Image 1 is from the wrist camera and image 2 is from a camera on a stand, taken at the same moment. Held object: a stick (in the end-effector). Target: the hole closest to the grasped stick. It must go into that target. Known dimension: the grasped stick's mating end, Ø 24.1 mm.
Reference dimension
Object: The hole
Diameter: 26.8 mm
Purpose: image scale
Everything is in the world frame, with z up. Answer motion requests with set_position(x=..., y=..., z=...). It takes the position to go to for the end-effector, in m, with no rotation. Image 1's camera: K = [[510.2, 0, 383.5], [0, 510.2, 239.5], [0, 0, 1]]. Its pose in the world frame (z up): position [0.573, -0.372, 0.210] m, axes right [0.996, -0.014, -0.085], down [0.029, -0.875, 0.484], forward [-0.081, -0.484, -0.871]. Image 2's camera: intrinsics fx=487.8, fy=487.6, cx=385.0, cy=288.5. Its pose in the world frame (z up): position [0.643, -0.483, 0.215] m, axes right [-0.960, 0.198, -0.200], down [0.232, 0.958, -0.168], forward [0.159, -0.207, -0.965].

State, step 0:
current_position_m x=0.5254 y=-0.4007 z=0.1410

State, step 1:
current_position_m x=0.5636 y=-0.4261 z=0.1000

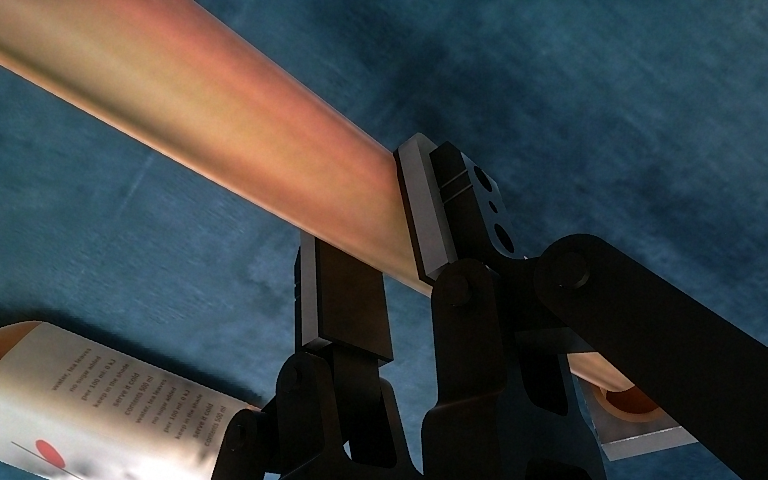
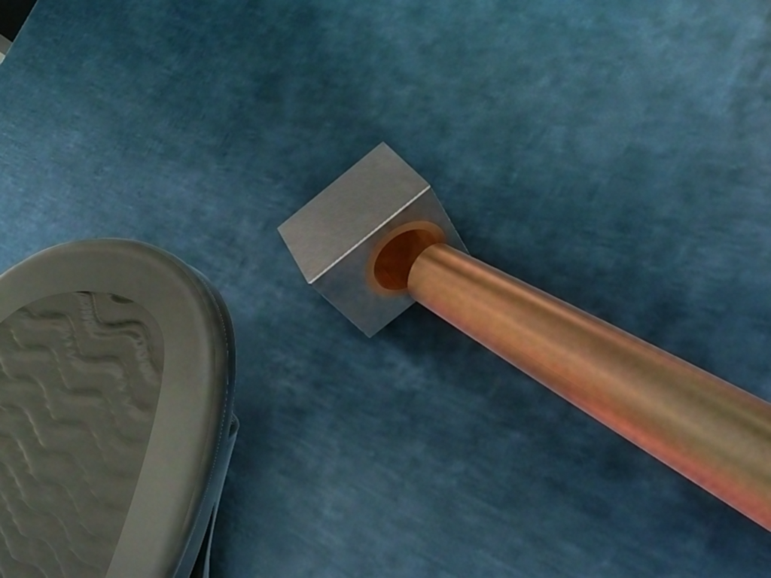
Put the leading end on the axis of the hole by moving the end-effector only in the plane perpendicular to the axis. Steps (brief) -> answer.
Now at x=0.5636 y=-0.4261 z=0.1000
Move by x=0.0049 y=-0.0011 z=0.0063
x: 0.5636 + 0.0049 = 0.5685
y: -0.4261 - 0.0011 = -0.4272
z: 0.1000 + 0.0063 = 0.1063
=> set_position(x=0.5685, y=-0.4272, z=0.1063)
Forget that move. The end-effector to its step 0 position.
set_position(x=0.5254, y=-0.4007, z=0.1410)
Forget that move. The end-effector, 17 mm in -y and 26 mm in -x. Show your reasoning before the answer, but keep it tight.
Now at x=0.5636 y=-0.4261 z=0.1000
Move by x=-0.0260 y=-0.0170 z=0.0000
x: 0.5636 - 0.0260 = 0.5376
y: -0.4261 - 0.0170 = -0.4431
z: 0.1000 + 0.0000 = 0.1000
=> set_position(x=0.5376, y=-0.4431, z=0.1000)
